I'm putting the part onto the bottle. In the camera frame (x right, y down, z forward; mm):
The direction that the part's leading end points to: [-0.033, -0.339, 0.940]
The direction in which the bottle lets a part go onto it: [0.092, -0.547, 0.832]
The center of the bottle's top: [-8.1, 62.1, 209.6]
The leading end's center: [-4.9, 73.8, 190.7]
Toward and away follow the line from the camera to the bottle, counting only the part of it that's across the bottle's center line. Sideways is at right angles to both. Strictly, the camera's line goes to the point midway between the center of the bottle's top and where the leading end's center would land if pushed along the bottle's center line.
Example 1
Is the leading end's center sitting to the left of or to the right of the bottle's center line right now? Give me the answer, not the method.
right
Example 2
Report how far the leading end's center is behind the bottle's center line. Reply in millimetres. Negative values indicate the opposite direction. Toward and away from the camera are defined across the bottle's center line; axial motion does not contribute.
-1.2
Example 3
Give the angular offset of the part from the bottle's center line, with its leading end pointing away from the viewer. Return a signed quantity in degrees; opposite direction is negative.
14
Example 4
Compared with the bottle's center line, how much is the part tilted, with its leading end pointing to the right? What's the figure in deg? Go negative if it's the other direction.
-6
